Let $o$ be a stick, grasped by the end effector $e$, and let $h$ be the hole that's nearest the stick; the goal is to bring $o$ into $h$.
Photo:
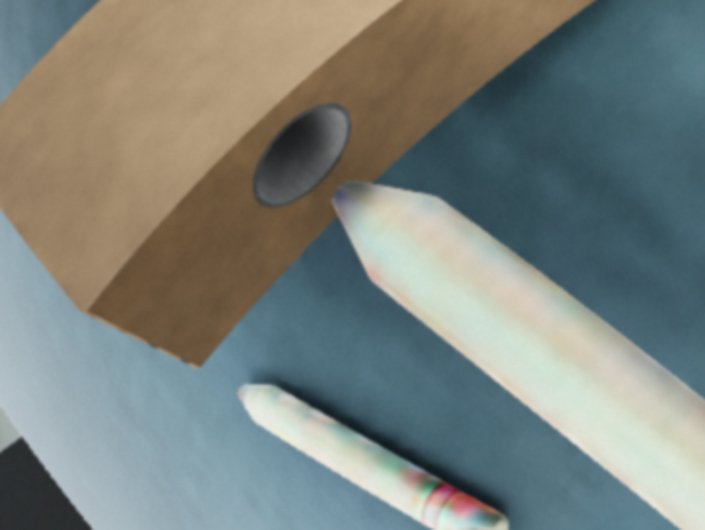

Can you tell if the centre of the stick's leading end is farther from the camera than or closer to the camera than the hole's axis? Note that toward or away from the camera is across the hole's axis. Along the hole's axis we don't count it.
farther
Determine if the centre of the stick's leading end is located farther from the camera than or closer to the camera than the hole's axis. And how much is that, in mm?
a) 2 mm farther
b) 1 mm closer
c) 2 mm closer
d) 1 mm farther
a
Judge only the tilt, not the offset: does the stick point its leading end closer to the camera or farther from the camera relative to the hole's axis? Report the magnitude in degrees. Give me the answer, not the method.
farther, 4.3 degrees
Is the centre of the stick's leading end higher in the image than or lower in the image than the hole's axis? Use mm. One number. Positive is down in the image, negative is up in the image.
0
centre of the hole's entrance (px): (303, 156)
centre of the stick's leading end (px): (343, 192)
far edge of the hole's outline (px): (324, 175)
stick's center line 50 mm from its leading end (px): (676, 451)
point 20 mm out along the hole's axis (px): (413, 254)
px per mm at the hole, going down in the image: 8.6
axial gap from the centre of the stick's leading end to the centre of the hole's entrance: 6 mm
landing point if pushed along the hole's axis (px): (310, 164)
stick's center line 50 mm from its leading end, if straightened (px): (657, 474)
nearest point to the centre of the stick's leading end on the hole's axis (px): (335, 185)
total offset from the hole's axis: 2 mm
